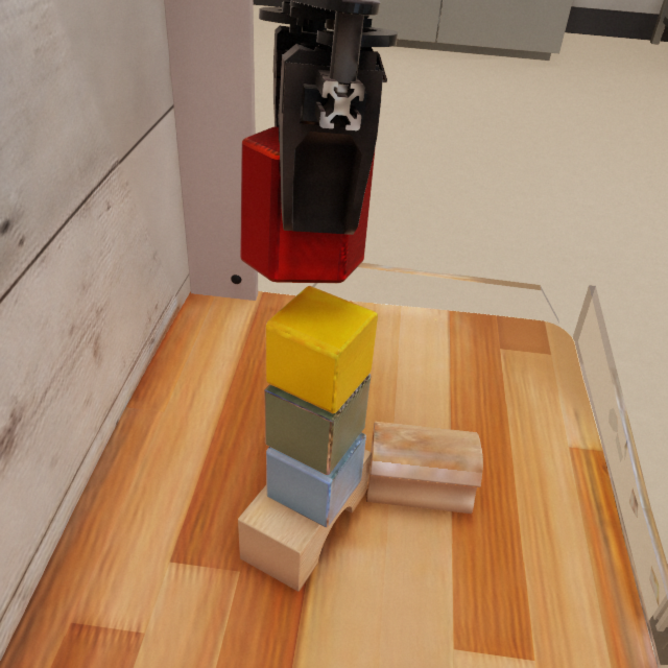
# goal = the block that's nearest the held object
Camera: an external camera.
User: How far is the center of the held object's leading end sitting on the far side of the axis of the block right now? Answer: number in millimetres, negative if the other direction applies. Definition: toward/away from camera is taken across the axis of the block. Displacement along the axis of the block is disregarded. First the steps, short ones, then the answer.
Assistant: Lower end at x=302, y=261, block at x=322, y=315
Gap along the axis ≈ 16.5 mm
Pushed straight on, it lands at x=301, y=300
Its miss has a component of 14.1 px to the far side
Scale that way ≈ 1.72 px/mm
Offset = 14.1 / 1.72 = 8.2 mm
Final answer: 8.2

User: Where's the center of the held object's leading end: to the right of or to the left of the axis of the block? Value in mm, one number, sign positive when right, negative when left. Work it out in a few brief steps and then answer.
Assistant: Lower end at x=302, y=261, block at x=322, y=315
Gap along the axis ≈ 16.5 mm
Pushed straight on, it lands at x=301, y=300
Its miss has a component of 22.1 px left
Scale that way ≈ 2.86 px/mm
Offset = 22.1 / 2.86 = 7.7 mm
Final answer: -7.7

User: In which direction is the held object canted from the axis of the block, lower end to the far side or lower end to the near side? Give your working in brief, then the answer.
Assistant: If it were straight, the held object would be seen about 57° from end-on
It's seen about 68° from end-on
Its rear end leans 68 - 57 = 11° to the far side, so its lower end points to the near side
Final answer: Near side

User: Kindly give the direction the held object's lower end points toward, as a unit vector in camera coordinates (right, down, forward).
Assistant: [-0.07, 0.88, 0.47]
